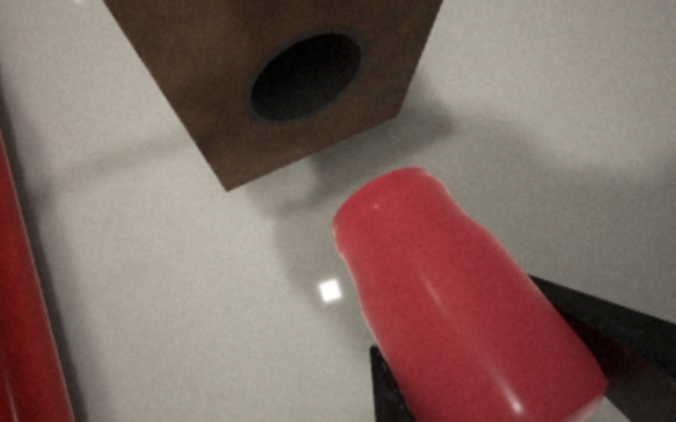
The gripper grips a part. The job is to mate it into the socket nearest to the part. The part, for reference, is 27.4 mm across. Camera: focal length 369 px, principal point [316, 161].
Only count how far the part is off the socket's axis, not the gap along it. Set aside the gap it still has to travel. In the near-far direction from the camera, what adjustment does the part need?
Move it nearer the camera.
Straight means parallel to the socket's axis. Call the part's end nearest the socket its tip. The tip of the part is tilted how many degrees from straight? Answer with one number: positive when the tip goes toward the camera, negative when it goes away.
-14.4°
